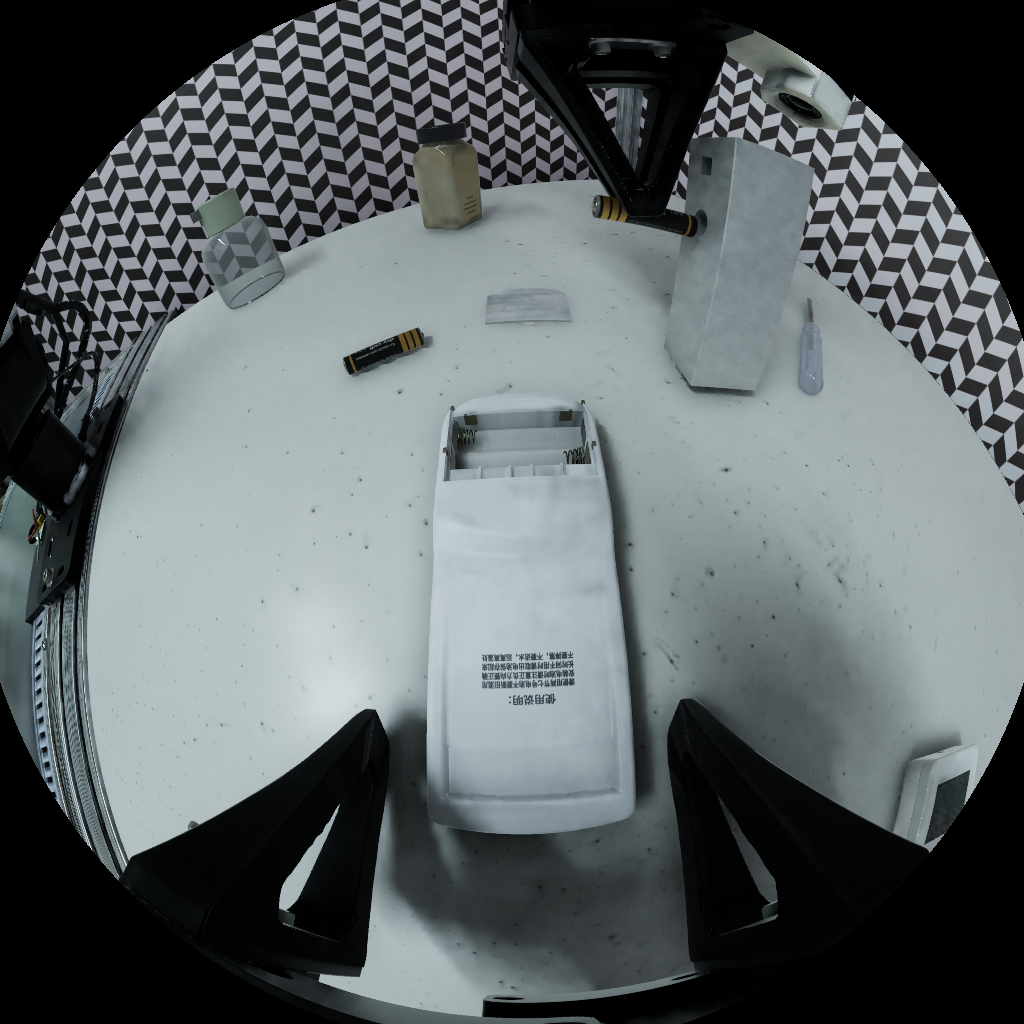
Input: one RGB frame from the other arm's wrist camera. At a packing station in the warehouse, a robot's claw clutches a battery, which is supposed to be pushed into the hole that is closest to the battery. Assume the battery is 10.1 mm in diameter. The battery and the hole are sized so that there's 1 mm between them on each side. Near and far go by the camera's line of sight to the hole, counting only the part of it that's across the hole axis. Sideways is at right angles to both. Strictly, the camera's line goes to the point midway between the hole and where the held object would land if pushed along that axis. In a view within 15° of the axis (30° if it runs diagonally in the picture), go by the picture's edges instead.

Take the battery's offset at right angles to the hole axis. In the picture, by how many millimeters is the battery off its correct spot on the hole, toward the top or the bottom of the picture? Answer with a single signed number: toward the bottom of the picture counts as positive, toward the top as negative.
+3 mm

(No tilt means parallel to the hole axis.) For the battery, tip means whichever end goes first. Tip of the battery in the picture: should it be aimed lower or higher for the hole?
higher

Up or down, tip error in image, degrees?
Down 5°

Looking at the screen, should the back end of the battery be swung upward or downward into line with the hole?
downward
